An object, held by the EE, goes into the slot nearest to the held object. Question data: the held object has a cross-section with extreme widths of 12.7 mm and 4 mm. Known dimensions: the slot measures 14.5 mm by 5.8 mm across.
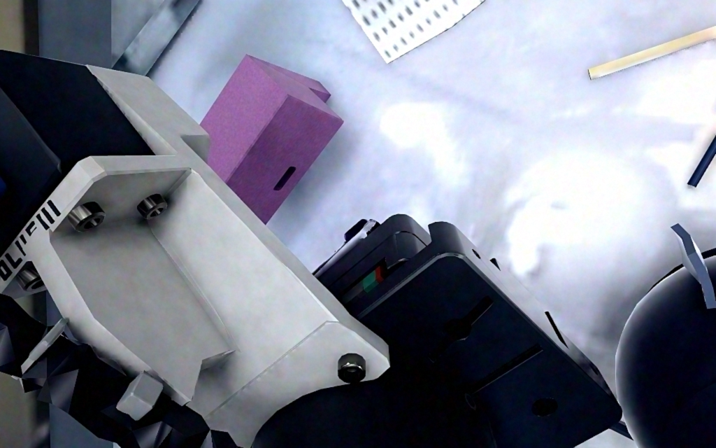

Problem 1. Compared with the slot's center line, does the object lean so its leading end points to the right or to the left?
Right
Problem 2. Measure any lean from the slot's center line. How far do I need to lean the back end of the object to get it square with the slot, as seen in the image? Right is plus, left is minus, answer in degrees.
9.1°
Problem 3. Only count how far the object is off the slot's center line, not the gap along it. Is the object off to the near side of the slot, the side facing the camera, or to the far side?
near
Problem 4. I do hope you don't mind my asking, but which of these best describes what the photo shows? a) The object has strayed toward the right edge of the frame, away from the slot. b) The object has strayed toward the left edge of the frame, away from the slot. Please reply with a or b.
a
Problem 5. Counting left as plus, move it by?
7.9 mm
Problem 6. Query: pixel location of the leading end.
[354, 226]
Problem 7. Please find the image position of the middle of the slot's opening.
[284, 178]
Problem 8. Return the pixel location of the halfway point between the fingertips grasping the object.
[367, 242]
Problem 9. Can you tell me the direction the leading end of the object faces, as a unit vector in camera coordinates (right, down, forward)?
[-0.54, -0.78, 0.31]
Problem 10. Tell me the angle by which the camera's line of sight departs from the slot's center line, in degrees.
60.0 deg
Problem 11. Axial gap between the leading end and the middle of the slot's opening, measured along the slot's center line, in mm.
44.7 mm
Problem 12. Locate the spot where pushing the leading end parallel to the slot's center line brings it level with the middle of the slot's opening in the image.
[290, 159]
